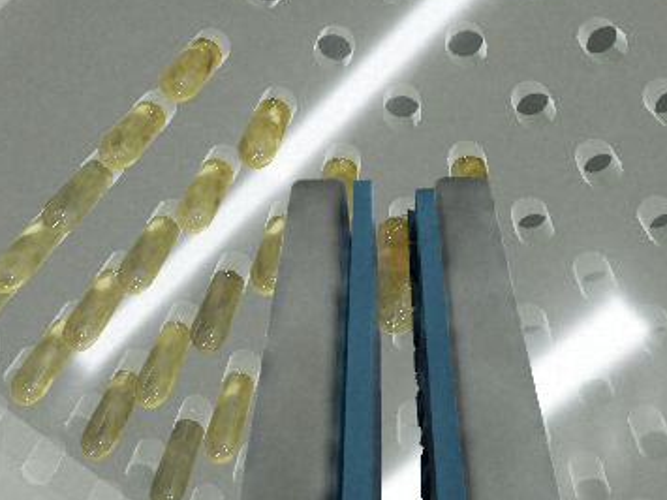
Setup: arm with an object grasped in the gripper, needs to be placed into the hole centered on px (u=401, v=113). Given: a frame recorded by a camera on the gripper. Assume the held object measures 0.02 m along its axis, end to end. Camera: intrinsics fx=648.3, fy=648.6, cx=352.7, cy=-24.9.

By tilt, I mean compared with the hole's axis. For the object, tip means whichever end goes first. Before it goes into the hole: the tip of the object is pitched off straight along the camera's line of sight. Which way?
Away from the lens

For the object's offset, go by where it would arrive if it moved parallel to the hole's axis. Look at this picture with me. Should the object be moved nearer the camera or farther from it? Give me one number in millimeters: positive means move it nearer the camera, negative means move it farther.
+8.6 mm

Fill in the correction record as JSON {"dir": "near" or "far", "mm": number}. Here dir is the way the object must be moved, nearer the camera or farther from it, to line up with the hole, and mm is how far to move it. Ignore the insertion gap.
{"dir": "near", "mm": 8.6}

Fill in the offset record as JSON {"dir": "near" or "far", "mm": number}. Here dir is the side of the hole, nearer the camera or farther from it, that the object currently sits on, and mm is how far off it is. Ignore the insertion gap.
{"dir": "far", "mm": 8.6}
